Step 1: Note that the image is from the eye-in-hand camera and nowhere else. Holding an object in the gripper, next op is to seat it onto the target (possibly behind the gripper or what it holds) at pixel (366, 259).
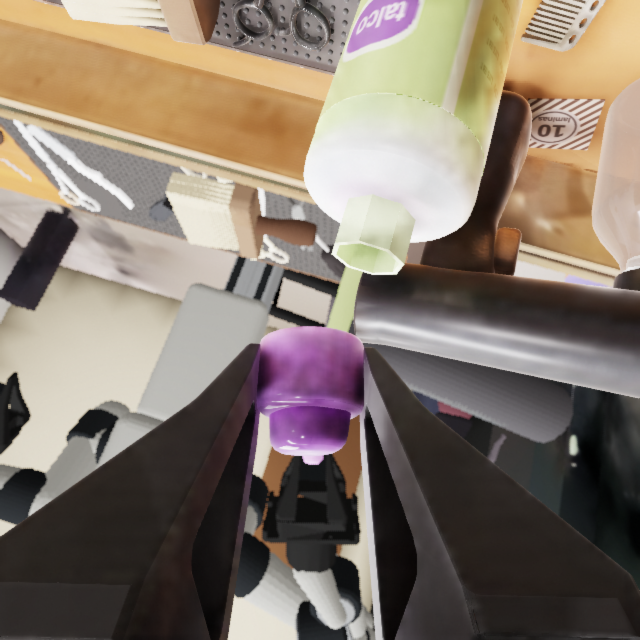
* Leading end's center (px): (311, 344)
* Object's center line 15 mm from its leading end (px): (310, 400)
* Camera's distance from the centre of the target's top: 13.9 cm
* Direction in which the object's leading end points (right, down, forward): [0.01, -0.92, 0.39]
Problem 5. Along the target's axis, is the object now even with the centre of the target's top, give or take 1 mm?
No
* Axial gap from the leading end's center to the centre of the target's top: 31 mm
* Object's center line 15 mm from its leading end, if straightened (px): (294, 399)
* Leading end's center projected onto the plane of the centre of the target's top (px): (343, 241)
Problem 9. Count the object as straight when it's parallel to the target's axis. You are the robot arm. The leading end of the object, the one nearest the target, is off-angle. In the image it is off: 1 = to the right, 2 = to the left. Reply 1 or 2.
2
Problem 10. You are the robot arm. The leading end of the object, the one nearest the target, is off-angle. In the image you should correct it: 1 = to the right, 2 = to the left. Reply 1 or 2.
1
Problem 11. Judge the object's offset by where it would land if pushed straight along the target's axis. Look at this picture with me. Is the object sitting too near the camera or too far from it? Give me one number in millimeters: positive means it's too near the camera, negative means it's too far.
+7 mm
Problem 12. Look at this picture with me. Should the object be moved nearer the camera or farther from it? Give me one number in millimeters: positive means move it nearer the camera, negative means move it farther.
-7 mm
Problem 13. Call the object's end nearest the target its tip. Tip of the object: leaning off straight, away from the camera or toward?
Away
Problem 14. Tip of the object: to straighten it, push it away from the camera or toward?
Toward
